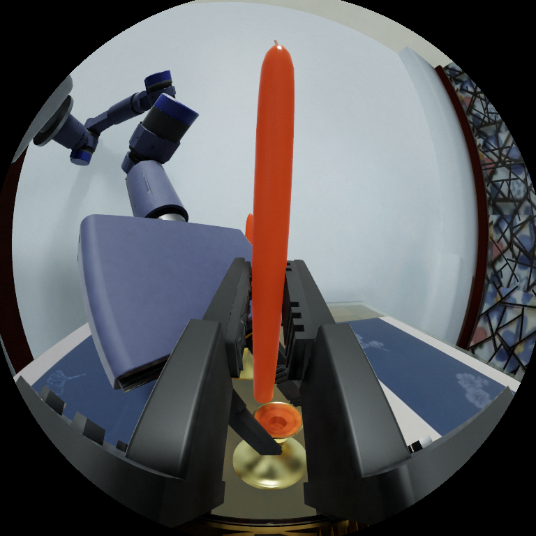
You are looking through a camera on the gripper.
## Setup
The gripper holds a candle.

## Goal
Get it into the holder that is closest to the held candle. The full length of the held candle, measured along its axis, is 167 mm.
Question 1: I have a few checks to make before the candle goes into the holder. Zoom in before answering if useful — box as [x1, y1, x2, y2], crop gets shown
[190, 310, 330, 450]
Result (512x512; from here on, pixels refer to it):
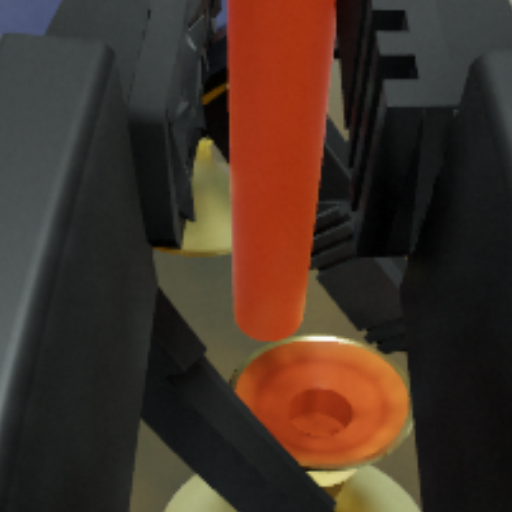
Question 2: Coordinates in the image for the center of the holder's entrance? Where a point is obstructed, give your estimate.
(322, 396)
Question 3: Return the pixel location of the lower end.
(268, 314)
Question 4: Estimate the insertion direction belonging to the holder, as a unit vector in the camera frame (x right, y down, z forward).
[-0.07, 0.99, 0.12]
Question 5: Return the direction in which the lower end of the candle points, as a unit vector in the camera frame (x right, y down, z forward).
[-0.04, 0.91, 0.42]
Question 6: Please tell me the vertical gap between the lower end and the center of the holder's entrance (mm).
21
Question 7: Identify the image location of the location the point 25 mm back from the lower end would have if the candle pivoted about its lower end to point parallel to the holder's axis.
(277, 203)
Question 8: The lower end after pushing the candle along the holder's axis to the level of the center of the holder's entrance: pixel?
(262, 386)
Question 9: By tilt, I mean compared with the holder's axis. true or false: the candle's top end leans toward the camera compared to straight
true
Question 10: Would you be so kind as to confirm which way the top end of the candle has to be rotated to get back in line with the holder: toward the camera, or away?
Away
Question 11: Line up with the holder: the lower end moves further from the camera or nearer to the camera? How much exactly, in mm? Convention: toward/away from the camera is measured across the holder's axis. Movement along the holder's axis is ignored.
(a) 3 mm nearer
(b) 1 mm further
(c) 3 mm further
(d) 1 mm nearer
d
